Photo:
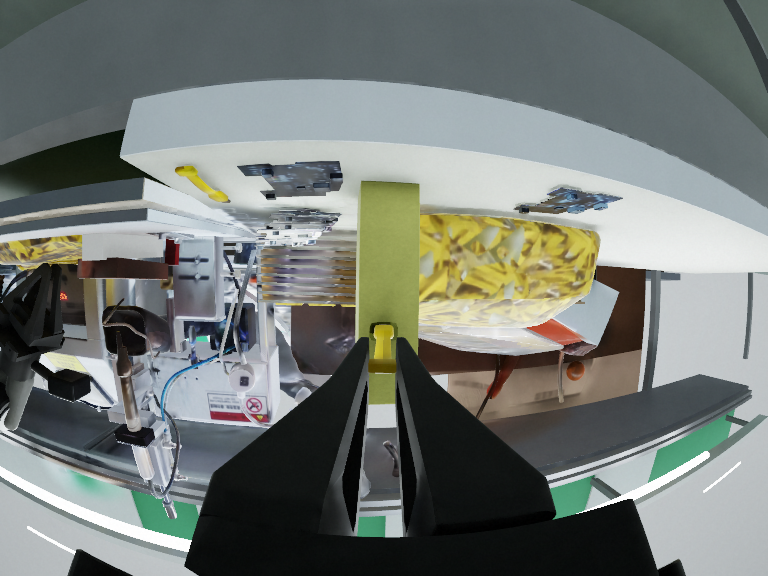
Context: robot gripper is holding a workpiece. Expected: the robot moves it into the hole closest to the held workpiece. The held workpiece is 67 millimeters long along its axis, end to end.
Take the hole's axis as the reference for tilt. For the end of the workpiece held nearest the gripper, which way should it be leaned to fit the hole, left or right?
right
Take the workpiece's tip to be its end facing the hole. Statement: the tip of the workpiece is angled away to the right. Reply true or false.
true
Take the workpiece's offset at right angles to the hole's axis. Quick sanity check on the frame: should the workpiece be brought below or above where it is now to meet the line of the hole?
Below
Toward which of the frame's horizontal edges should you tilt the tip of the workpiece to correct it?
Toward the bottom edge
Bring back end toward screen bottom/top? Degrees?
Toward screen top, 5°
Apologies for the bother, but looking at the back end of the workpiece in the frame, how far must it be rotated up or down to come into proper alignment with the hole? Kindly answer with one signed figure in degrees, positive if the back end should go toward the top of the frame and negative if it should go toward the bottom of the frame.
+5°
